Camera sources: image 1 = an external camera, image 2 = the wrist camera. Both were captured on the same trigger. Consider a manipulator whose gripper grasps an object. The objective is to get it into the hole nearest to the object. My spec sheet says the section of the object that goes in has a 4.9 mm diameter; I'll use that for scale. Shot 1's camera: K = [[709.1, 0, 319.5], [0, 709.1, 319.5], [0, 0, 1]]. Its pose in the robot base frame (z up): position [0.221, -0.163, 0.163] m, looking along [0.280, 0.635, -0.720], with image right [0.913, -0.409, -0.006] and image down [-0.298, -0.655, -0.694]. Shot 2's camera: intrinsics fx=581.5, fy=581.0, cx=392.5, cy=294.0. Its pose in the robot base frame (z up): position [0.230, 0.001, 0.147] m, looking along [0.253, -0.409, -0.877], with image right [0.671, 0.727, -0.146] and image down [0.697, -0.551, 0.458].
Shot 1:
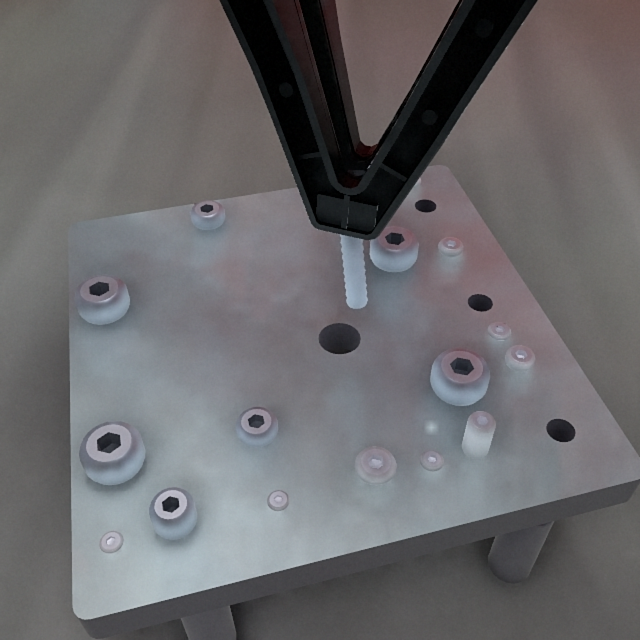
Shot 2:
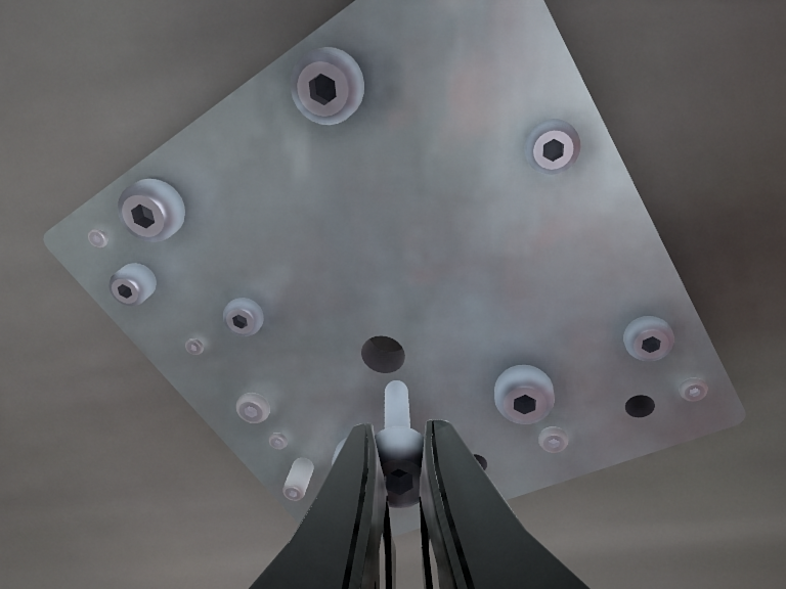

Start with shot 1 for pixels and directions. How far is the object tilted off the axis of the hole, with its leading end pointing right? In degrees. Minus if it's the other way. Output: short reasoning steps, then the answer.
Leading end at (357, 303)
10 mm back along its center line: (354, 266)
If it were straight, that would be at (358, 271)
The difference has a component of 4.8 px left
At about 4.53 px/mm, that's 4.8 / 4.53 = 1.1 mm
Its tail end leans asin(1.1 / 10) = 6° that way, so its leading end points right
Answer: 6

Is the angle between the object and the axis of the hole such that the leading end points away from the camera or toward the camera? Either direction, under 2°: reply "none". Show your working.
If it were straight, the object would be seen about 45° from end-on
It's seen about 56° from end-on
Its tail end leans 56 - 45 = 11° away from the camera, so its leading end points toward the camera
Answer: toward

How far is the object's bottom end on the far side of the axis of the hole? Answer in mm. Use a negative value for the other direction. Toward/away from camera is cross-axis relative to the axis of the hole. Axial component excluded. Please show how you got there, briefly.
Shot 1: leading end at (357, 303), hole at (339, 338)
Shot 2: leading end at (396, 389), hole at (383, 354)
Let g be the gap along the axis, d the offset away from shot 1's camera, and s the offset to the right in shot 1
s ≈ 3.9 mm
In shot 1 it looks 8.1 mm out along the axis: 0.68 g + 0.74 d - 0.01 s = 8.1
In shot 2 it looks 6.2 mm out along the axis: 0.57 g - 0.41 d + 0.71 s = 6.2
Solving: g = 8.4 mm, d = 3.3 mm
Answer: 3.3

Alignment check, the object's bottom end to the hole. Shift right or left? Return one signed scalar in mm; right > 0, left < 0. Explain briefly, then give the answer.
Leading end at (357, 303), hole at (339, 338)
Gap along the axis ≈ 8.5 mm
Pushed straight in, it lands at (356, 328)
Its miss has a component of 16.3 px right
Scale that way ≈ 4.22 px/mm
Offset = 16.3 / 4.22 = 3.9 mm
Answer: -3.9
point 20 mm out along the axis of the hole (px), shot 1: (340, 275)
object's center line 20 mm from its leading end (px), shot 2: (397, 442)
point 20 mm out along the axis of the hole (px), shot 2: (366, 411)
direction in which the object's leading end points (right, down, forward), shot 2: [-0.01, -0.32, 0.95]
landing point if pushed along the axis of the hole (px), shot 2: (401, 366)
